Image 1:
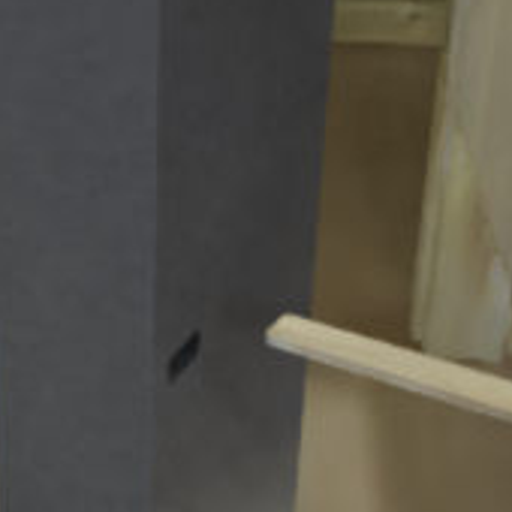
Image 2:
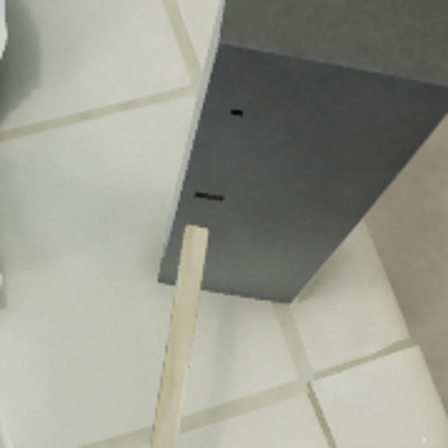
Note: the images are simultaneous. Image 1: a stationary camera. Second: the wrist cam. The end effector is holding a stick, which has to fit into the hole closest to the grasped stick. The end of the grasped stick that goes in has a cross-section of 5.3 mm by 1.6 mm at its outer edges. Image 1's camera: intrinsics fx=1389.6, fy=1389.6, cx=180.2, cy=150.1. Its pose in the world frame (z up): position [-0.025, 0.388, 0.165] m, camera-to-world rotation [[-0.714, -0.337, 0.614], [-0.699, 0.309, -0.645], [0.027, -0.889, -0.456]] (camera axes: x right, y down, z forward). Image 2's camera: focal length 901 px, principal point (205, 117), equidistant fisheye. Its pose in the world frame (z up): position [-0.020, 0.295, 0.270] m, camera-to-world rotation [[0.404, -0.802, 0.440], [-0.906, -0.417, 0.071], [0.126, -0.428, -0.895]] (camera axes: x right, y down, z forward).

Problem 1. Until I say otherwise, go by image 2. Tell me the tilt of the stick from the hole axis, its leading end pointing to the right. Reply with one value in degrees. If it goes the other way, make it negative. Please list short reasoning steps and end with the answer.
Leading end at (197, 227)
30 mm back along its center line: (174, 364)
If it were straight, that would be at (176, 364)
The difference has a component of 1.7 px to the left
At about 4.92 px/mm, that's 1.7 / 4.92 = 0.3 mm
Its tail end leans asin(0.3 / 30) = 1° that way, so its leading end points to the right
Answer: 1
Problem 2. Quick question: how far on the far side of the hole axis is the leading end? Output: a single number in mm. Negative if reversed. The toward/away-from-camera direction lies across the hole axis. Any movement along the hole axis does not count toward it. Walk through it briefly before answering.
Image 2: leading end at (197, 227), hole at (208, 196)
Image 1: leading end at (274, 327), hole at (183, 357)
Let g be the gap along the axis, d the offset away from image 2's camera, and s the offset to the right in image 2
s ≈ -1.6 mm
In image 2 it looks 6.9 mm out along the axis: 0.93 g + 0.36 d = 6.9
In image 1 it looks -5.5 mm across the axis (down is positive): 0.73 d - 0.68 s = -5.5
Solving: g = 10.9 mm, d = -9.0 mm
Answer: -9.0
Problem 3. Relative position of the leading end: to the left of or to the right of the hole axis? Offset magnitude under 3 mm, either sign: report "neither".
neither
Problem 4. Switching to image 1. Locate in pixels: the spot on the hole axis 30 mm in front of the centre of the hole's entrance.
(462, 452)
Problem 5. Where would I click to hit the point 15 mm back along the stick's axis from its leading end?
(422, 377)
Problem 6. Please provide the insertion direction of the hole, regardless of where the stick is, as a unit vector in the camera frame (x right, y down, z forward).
[-0.88, -0.24, 0.41]
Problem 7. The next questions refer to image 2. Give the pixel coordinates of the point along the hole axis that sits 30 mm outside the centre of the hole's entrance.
(189, 324)
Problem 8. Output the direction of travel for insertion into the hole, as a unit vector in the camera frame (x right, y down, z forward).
[0.14, -0.89, 0.44]
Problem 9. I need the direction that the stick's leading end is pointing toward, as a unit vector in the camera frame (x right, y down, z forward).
[0.15, -0.89, 0.43]
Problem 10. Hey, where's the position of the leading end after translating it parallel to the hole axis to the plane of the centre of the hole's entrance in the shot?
(204, 180)
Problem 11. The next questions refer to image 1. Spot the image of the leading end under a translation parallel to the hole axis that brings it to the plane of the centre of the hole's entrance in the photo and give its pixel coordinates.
(175, 296)
